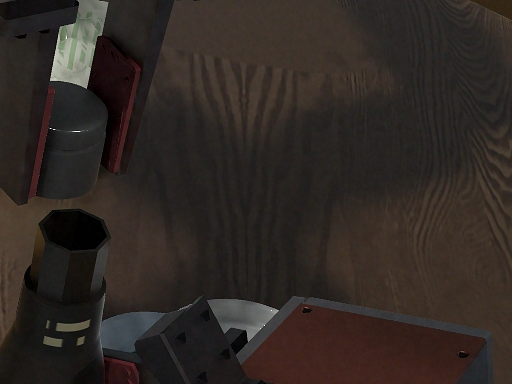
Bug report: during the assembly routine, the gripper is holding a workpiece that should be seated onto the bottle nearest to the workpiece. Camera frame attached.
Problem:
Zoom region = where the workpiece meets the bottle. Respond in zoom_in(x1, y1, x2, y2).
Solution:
zoom_in(0, 60, 240, 300)
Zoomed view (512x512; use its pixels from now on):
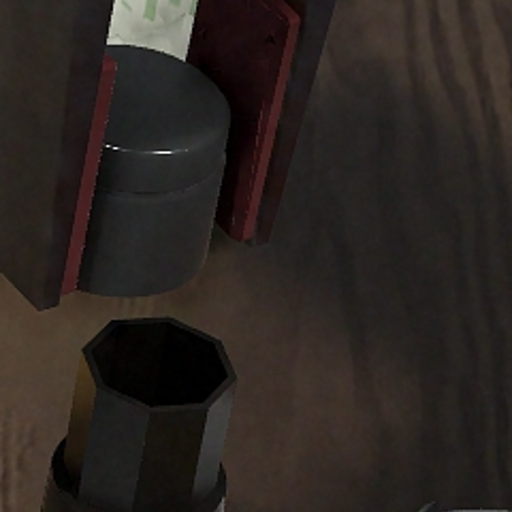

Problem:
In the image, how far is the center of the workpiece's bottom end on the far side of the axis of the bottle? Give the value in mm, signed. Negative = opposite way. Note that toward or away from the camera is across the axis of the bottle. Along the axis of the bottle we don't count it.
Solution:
-8.9

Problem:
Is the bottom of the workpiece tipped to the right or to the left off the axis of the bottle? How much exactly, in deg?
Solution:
Left, 1°
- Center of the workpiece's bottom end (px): (108, 236)
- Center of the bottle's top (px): (159, 363)
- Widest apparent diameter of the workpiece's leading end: 201 px
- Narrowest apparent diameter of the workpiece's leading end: 116 px
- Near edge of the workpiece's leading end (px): (97, 294)
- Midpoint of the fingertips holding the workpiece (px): (117, 230)
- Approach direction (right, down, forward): [-0.21, 0.79, 0.58]
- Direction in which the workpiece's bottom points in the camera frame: [-0.22, 0.79, 0.57]
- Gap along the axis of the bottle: 30.2 mm
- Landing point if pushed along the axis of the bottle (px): (83, 385)
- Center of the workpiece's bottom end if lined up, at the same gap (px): (186, 216)
